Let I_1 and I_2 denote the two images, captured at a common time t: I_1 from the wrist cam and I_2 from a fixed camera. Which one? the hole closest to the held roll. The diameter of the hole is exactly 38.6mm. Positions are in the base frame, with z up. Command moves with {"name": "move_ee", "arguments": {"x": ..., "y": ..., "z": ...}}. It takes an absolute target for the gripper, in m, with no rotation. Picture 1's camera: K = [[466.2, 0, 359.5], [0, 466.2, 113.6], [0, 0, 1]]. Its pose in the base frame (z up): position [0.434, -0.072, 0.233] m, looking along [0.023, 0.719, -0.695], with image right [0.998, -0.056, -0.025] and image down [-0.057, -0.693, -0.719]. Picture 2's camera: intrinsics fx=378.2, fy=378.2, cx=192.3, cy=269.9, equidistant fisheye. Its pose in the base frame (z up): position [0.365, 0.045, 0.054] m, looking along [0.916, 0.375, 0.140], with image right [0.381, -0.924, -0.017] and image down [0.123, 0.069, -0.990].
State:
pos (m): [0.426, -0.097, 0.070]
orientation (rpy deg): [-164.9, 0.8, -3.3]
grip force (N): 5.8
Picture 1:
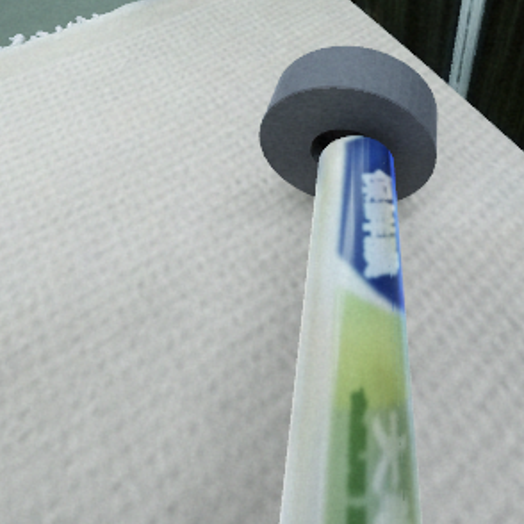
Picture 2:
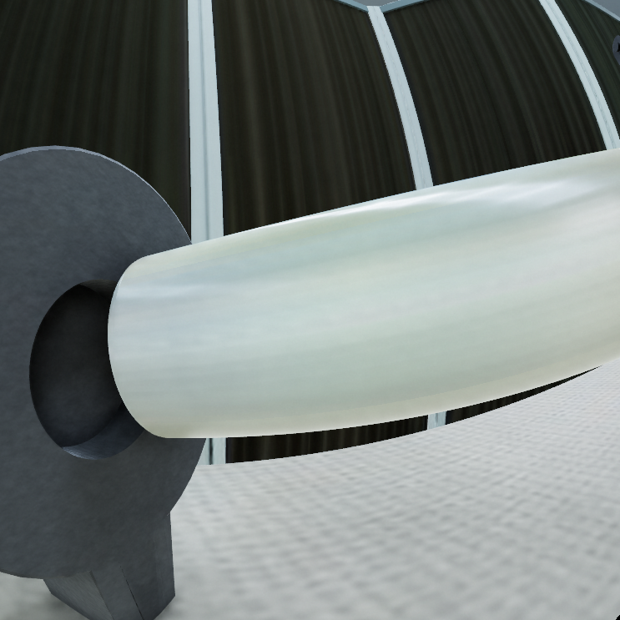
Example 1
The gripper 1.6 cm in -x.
{"name": "move_ee", "arguments": {"x": 0.410, "y": -0.097, "z": 0.070}}
